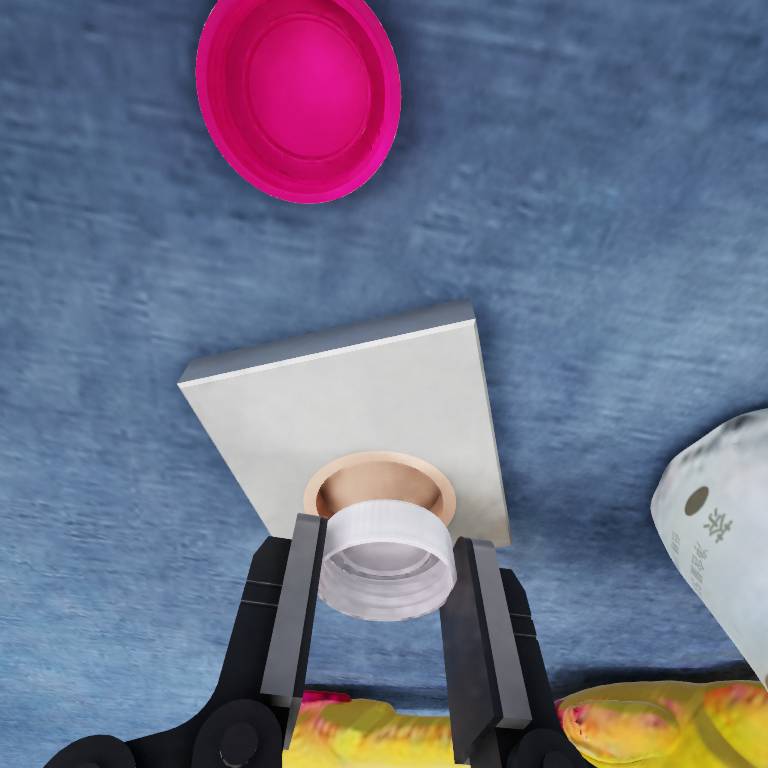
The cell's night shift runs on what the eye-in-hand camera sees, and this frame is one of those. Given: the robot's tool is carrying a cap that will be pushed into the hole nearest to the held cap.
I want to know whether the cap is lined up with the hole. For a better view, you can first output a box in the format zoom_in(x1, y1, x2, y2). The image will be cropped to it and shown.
zoom_in(200, 330, 510, 640)
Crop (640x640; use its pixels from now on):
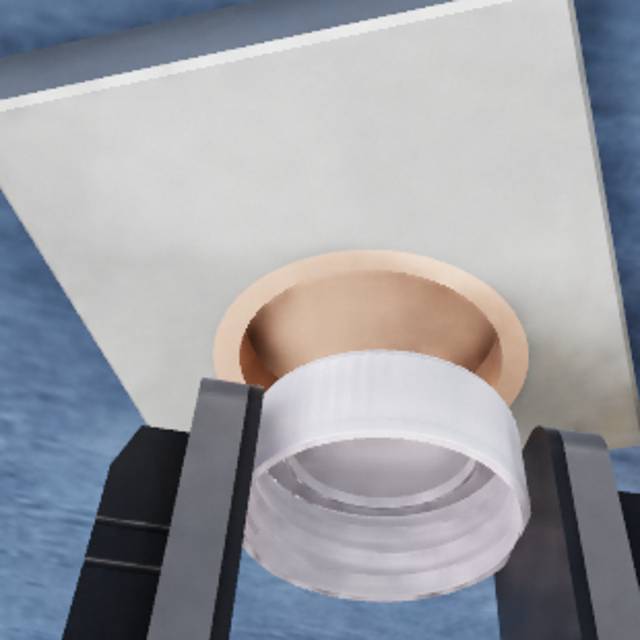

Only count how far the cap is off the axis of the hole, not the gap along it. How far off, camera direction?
9.0 mm too close to the camera.

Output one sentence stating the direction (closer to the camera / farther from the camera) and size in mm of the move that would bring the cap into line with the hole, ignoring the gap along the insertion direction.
Move it 9.0 mm farther from the camera.
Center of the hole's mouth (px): (370, 364)
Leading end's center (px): (382, 435)
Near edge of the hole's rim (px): (371, 269)
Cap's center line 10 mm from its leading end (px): (381, 512)
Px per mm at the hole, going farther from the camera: 4.8
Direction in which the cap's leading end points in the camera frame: [0.01, -0.59, 0.81]
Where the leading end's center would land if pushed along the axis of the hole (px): (383, 319)
